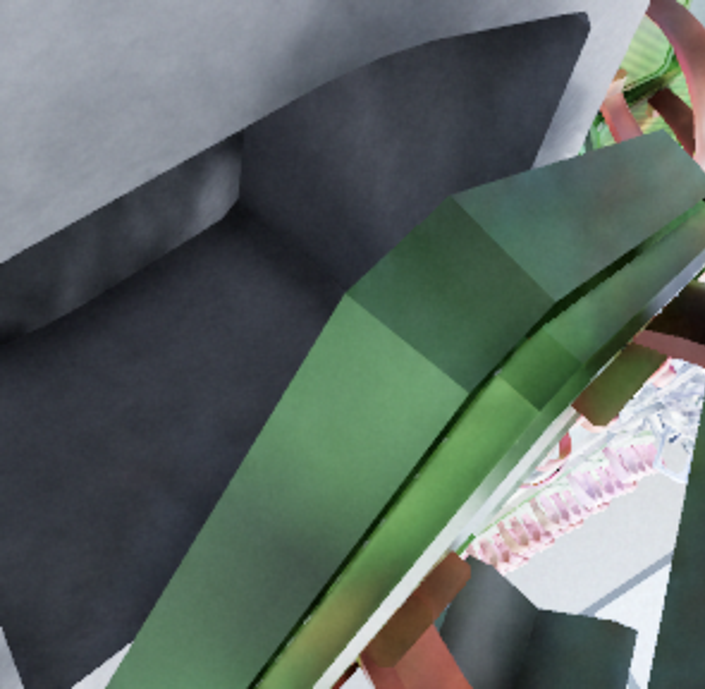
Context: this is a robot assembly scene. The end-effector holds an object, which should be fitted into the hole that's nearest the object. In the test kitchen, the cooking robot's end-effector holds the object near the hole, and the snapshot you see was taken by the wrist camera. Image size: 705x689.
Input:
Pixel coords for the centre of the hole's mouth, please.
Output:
(311, 369)
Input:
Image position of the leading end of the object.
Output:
(403, 399)
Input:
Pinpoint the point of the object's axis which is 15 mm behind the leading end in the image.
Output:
(562, 540)
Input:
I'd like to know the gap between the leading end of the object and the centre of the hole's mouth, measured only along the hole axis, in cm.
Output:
0.6
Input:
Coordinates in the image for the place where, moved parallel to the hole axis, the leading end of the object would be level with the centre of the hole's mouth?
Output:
(345, 349)
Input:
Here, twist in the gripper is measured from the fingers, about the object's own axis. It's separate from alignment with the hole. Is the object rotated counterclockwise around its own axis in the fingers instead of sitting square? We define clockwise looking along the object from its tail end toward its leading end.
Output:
no
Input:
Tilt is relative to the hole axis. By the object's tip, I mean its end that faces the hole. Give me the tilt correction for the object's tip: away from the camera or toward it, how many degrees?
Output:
Away from the camera, 4°
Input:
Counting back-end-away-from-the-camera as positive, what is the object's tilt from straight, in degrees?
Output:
4 degrees
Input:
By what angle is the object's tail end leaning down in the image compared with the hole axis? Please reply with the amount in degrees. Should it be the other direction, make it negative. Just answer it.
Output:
1
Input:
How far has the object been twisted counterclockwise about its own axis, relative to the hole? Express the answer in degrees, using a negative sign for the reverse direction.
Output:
-20
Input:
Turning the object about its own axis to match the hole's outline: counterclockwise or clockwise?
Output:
counterclockwise
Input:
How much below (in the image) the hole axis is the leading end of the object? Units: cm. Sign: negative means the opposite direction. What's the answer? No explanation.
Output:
-0.3
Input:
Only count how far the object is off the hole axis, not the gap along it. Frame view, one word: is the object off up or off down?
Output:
up
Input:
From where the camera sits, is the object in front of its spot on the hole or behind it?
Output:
behind
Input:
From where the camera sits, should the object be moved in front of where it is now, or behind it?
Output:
in front
